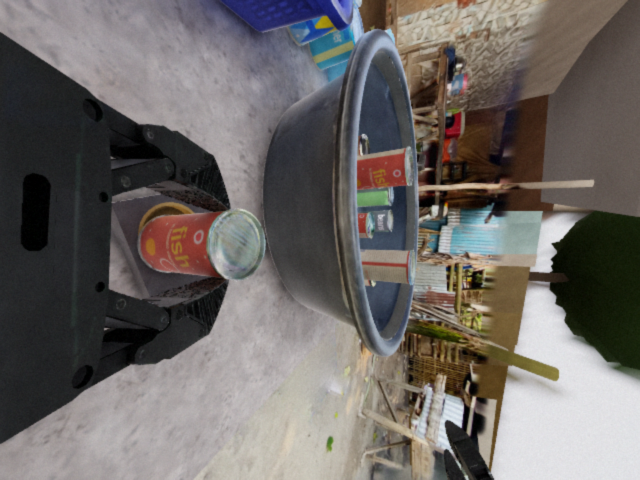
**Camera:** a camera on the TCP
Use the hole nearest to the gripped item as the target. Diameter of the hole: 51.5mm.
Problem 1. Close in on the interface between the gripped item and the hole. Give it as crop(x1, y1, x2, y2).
crop(100, 150, 290, 340)
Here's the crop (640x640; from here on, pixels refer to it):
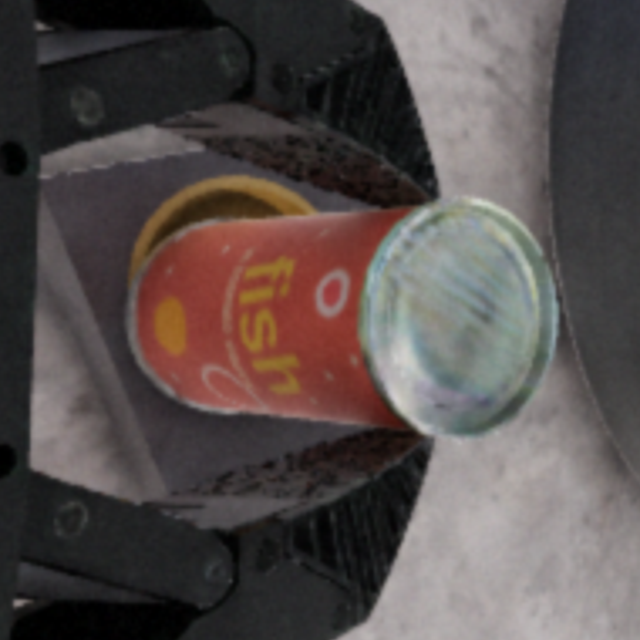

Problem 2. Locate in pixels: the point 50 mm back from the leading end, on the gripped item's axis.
[358, 317]

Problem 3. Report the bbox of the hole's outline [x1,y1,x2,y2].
[142, 186, 338, 380]

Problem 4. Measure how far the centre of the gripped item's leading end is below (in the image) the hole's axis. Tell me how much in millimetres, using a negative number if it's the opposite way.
8.4

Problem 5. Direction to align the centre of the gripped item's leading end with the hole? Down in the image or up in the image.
Up

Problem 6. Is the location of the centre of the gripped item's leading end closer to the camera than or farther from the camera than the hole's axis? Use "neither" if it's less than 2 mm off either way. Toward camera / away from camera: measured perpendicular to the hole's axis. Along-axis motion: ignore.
Closer

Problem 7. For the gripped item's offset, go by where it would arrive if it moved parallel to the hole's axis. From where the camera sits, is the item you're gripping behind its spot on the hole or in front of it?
In front

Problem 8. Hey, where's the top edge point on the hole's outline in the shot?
[251, 187]

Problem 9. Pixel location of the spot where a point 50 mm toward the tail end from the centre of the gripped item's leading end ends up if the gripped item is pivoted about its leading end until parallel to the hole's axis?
[360, 318]

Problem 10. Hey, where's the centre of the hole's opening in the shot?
[250, 283]

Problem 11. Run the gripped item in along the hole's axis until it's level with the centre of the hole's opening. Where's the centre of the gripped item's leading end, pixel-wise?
[235, 315]

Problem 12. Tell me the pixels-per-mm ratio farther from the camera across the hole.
3.8

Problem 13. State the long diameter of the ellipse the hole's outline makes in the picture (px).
198 px

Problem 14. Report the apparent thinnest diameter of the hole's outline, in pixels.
193 px

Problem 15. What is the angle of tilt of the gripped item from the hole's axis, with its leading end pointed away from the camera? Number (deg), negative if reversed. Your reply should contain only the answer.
0

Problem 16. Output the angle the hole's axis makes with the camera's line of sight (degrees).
30°

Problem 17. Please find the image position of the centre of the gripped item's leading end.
[235, 315]

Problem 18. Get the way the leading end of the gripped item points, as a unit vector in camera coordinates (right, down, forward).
[-0.87, 0.00, 0.48]
